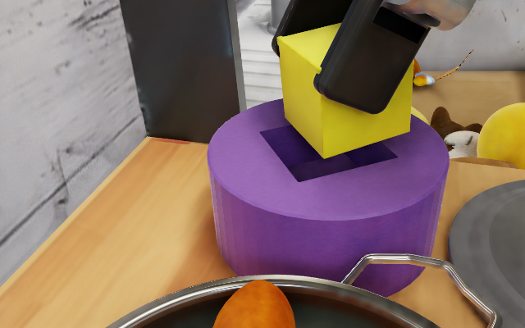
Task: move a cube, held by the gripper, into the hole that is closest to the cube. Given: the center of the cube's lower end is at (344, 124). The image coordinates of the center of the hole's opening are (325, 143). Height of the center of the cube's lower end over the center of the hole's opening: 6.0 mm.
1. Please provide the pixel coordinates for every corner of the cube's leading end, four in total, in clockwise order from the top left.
(284, 117), (361, 94), (410, 131), (323, 159)

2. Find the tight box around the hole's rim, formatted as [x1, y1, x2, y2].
[258, 112, 398, 182]

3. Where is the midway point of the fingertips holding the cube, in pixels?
(324, 82)

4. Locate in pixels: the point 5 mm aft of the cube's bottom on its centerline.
(344, 110)

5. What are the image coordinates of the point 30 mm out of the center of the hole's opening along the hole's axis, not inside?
(327, 55)

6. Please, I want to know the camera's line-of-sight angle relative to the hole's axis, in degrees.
59°

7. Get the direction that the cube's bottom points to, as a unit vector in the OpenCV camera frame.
[0.12, 0.81, 0.57]

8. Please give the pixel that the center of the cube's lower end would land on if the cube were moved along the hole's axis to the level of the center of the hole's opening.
(343, 140)

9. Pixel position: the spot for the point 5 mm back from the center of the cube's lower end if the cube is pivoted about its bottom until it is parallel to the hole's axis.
(345, 110)

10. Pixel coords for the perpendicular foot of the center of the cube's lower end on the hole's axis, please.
(325, 127)

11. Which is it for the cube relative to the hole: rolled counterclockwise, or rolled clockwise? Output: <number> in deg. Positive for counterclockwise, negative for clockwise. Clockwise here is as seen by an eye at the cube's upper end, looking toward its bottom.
+1

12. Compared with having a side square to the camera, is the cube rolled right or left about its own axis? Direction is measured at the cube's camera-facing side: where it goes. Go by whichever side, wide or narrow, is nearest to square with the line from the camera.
right

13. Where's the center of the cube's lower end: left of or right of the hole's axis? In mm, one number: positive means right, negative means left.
+5.9

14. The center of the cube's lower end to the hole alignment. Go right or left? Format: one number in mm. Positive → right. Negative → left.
-5.9

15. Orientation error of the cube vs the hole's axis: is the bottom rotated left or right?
right

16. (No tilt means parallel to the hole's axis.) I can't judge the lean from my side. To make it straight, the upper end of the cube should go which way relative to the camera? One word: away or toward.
away

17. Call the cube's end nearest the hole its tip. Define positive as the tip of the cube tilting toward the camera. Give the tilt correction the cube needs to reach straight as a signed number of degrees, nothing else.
3

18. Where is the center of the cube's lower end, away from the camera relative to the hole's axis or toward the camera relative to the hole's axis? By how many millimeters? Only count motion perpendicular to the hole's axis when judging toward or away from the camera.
away, 2.8 mm

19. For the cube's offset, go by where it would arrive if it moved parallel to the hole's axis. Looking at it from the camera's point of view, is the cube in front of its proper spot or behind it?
behind

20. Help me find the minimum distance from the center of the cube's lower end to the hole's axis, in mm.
6.5 mm
